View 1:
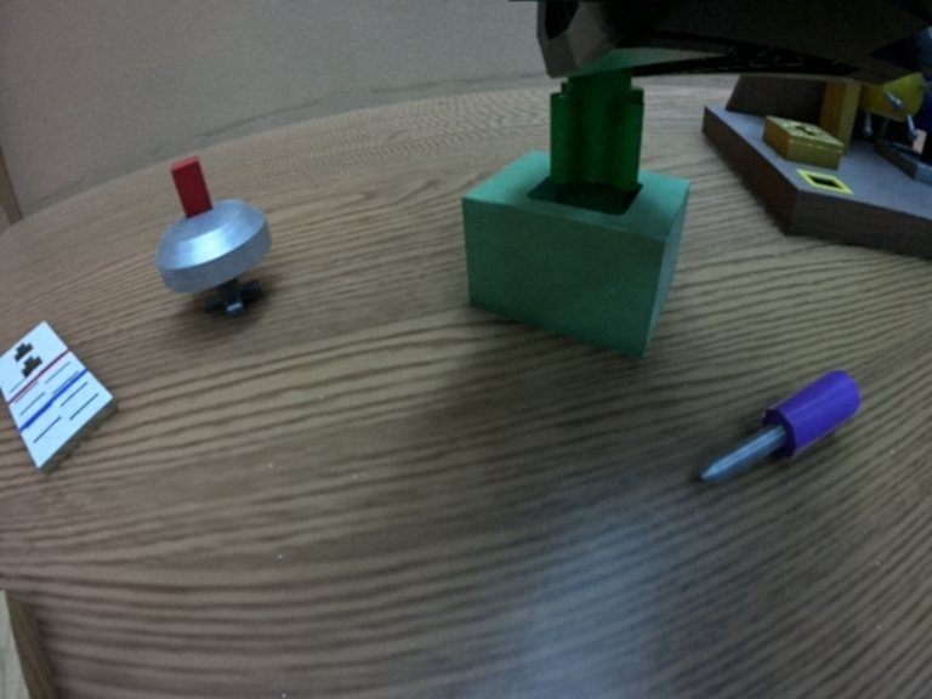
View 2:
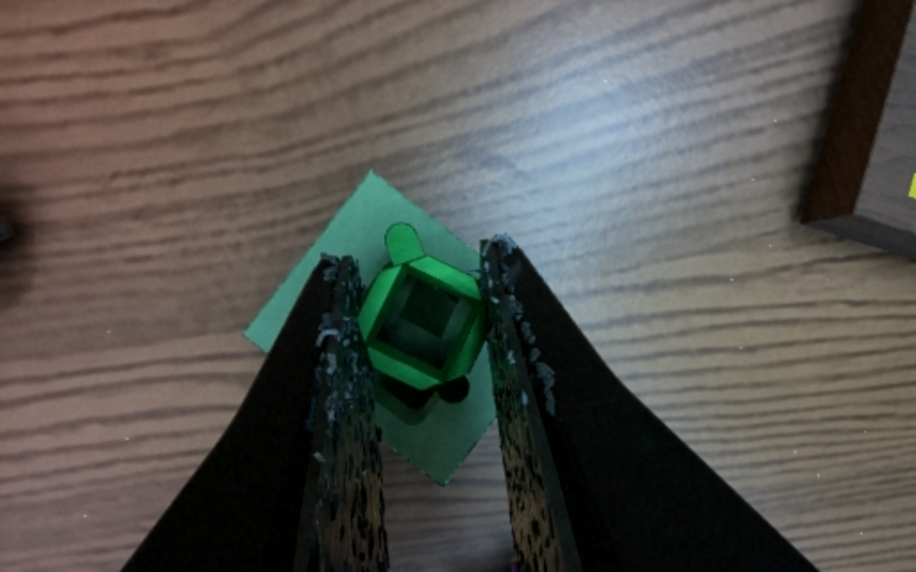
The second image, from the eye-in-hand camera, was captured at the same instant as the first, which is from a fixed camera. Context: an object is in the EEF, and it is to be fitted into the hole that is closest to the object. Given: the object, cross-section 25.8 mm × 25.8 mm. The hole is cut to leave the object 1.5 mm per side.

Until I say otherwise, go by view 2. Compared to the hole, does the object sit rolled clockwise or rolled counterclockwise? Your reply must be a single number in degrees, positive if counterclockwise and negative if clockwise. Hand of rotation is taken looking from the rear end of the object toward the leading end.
12

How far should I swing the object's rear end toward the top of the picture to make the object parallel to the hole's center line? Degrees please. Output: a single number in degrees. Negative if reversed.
1

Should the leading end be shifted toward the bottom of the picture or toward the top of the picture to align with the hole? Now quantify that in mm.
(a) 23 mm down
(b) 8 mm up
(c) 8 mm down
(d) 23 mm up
c

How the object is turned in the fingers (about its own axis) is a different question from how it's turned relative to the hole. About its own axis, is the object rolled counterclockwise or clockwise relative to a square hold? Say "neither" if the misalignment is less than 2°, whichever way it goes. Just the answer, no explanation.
clockwise

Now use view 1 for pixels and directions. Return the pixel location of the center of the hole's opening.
(587, 189)

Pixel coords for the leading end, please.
(596, 171)

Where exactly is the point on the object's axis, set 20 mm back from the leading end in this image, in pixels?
(599, 109)

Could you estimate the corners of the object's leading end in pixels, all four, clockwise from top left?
(561, 154), (638, 163), (636, 192), (548, 182)

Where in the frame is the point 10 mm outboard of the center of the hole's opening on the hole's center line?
(589, 157)

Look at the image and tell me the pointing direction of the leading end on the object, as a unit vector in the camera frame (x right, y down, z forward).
[0.07, 0.74, 0.67]

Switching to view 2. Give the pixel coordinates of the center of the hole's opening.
(404, 342)

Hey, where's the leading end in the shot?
(429, 306)

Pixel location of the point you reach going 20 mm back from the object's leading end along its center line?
(428, 311)

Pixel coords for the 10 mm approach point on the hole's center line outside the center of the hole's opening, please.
(401, 347)

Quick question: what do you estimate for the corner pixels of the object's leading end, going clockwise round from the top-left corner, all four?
(403, 229), (506, 279), (456, 382), (353, 332)

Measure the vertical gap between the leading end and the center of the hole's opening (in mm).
2

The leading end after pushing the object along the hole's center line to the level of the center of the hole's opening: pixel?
(430, 305)

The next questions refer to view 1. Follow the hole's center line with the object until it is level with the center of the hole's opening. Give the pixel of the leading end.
(596, 178)
